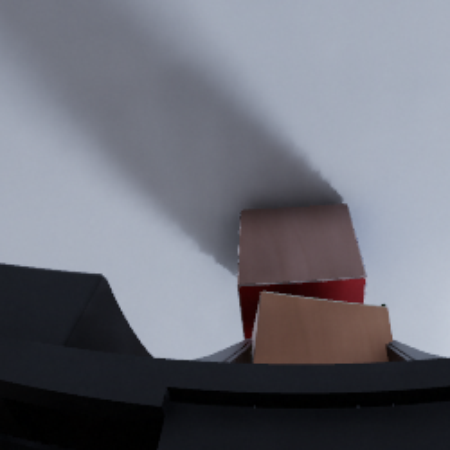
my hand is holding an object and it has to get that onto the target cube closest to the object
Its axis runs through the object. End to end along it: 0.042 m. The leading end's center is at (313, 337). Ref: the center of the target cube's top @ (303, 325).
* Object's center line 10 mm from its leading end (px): (313, 361)
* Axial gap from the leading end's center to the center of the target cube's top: 6.3 mm
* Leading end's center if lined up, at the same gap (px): (304, 339)

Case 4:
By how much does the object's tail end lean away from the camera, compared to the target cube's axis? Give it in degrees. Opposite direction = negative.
-1

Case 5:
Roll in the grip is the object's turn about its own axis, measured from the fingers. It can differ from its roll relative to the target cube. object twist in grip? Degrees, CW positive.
+11°

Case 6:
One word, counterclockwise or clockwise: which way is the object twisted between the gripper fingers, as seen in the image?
clockwise

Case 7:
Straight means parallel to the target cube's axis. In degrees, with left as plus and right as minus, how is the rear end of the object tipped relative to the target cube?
+5°

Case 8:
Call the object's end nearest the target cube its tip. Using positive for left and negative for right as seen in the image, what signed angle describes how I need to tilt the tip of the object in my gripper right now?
5°

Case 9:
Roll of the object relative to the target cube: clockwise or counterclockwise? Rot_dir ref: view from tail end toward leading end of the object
Clockwise

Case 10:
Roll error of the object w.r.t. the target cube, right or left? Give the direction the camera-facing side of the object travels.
Right

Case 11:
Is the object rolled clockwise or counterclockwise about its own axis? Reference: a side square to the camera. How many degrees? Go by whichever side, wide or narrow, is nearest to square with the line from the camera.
Clockwise, 11 degrees
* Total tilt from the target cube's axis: 5 degrees
